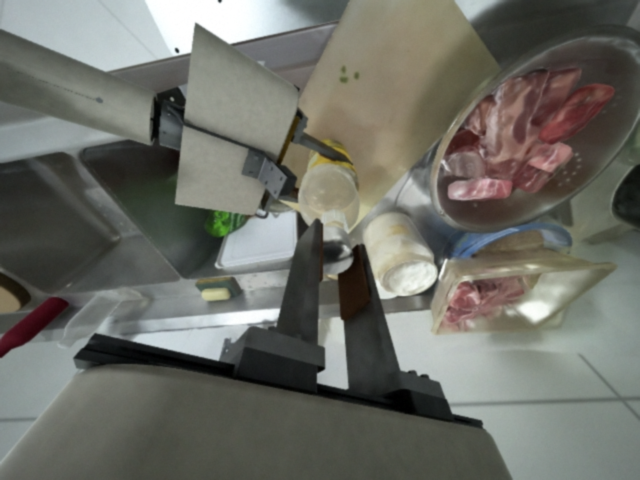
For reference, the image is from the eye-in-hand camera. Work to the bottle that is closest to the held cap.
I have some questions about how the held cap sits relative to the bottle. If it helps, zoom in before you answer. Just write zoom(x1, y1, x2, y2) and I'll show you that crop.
zoom(280, 190, 380, 290)
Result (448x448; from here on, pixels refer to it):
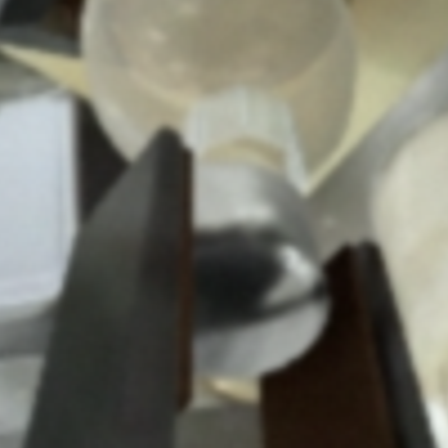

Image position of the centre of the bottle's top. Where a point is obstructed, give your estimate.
(243, 185)

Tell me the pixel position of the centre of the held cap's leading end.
(222, 235)

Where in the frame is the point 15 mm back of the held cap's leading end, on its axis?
(227, 297)

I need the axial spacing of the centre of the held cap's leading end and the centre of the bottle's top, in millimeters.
20.6

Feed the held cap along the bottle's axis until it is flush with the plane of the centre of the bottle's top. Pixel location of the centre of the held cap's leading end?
(219, 163)

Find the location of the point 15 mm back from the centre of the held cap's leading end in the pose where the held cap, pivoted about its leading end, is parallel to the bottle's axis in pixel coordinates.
(225, 297)

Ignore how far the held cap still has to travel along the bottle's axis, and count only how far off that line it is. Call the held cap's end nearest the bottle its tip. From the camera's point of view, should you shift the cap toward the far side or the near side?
The far side

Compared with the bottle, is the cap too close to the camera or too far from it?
Too close

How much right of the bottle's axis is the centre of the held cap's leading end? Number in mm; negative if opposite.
-4.2
